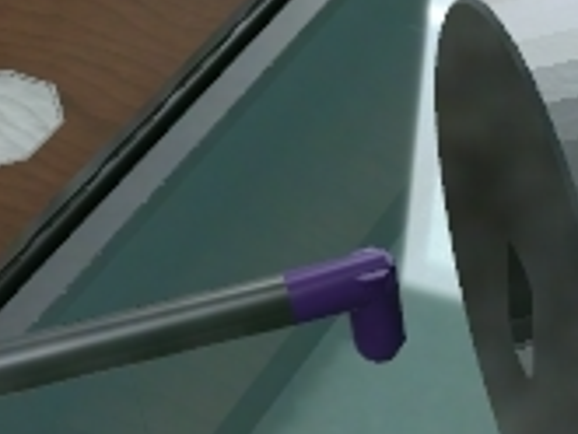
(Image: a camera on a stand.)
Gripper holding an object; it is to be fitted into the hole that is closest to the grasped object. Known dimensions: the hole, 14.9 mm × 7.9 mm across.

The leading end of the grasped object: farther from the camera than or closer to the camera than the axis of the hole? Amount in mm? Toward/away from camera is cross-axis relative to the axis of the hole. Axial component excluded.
Closer, 3.7 mm
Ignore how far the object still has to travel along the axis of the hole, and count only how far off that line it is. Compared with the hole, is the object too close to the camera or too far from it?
Too close
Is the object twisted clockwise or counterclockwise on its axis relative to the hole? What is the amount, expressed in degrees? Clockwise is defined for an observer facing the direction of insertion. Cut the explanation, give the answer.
Counterclockwise, 5°
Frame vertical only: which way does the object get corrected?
Toward the bottom
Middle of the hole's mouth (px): (520, 312)
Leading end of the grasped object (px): (399, 301)
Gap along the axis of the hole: 12.2 mm
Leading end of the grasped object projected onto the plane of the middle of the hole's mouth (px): (519, 272)
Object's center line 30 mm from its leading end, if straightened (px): (93, 376)
